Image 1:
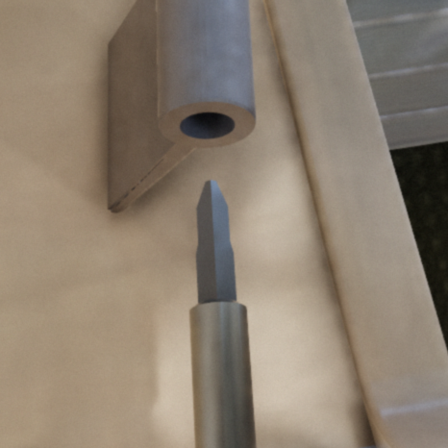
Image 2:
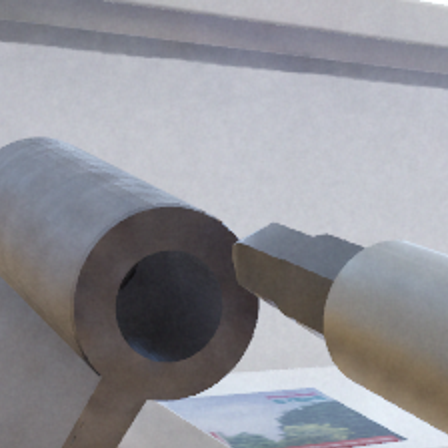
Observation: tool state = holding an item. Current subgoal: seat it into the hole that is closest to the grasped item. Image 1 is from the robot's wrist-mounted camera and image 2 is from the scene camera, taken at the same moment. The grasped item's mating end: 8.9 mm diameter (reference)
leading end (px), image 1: [210, 182]
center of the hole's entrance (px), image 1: [207, 126]
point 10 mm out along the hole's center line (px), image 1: [209, 177]
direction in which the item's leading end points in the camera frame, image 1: [-0.05, -0.95, 0.32]
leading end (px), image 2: [243, 251]
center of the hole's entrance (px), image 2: [170, 307]
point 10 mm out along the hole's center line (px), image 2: [212, 338]
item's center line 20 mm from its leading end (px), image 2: [374, 309]
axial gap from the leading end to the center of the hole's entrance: 14 mm
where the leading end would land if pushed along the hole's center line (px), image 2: [177, 215]
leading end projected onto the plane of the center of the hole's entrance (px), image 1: [207, 103]

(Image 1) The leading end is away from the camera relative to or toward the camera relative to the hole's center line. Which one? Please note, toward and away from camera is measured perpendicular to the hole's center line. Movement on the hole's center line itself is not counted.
toward

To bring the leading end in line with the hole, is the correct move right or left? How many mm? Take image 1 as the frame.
0 mm

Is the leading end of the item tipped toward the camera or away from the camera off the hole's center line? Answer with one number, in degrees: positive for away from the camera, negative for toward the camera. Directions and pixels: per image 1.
2

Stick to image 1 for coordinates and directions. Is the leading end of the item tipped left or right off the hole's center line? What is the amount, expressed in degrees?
left, 1°

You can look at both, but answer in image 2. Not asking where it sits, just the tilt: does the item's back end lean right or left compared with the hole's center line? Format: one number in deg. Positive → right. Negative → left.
1
